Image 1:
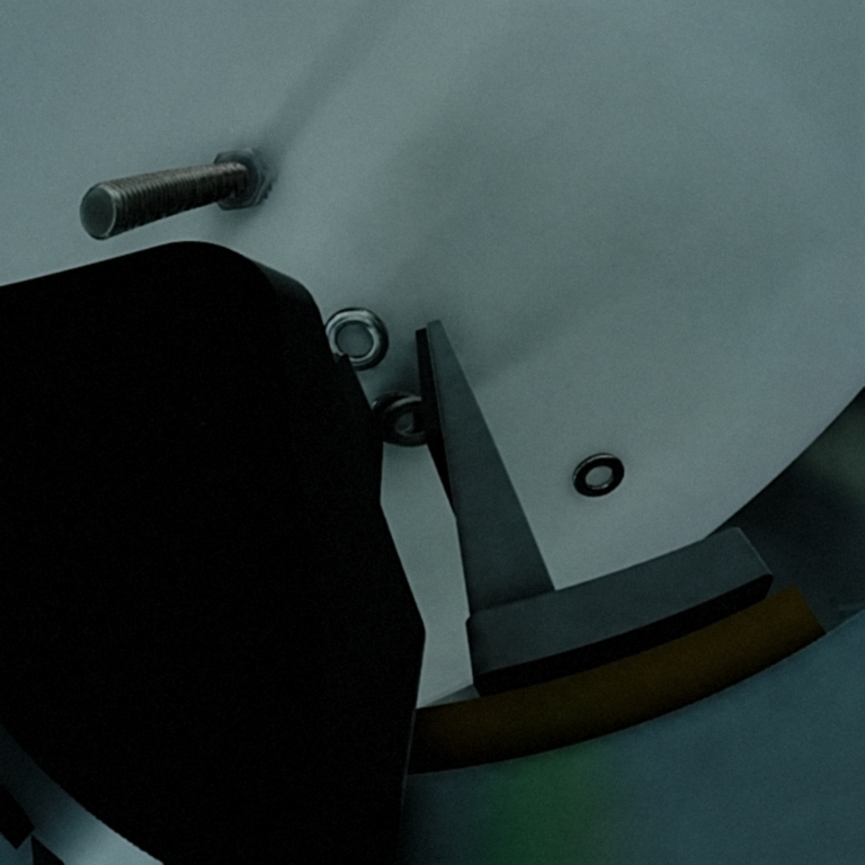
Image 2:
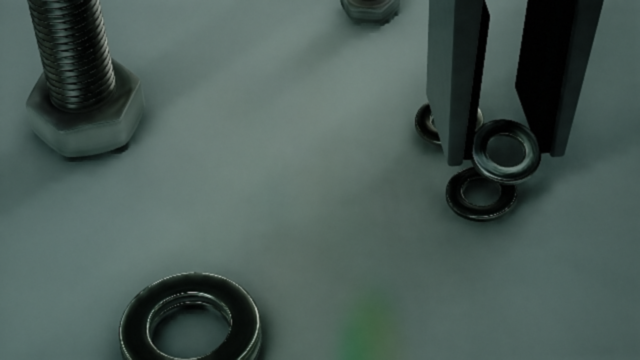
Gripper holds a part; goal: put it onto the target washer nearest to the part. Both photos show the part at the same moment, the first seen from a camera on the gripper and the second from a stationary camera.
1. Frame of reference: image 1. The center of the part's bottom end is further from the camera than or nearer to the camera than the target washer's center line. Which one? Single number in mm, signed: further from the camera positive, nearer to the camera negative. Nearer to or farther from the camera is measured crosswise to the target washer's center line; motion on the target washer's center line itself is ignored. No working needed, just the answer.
-6.6
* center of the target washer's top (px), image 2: [481, 190]
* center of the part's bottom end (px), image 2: [504, 153]
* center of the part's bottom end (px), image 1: [412, 421]
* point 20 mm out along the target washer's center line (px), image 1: [390, 459]
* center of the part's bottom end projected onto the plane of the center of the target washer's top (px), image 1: [414, 404]
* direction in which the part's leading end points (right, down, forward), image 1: [-0.14, -0.74, 0.66]
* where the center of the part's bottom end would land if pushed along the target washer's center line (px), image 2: [503, 176]
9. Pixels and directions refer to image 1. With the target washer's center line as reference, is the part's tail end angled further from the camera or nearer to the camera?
further
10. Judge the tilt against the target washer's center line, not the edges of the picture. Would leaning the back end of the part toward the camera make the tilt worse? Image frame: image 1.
No
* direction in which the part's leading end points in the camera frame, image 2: [-0.08, 0.47, 0.88]
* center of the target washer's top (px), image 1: [396, 420]
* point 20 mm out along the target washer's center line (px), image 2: [482, 139]
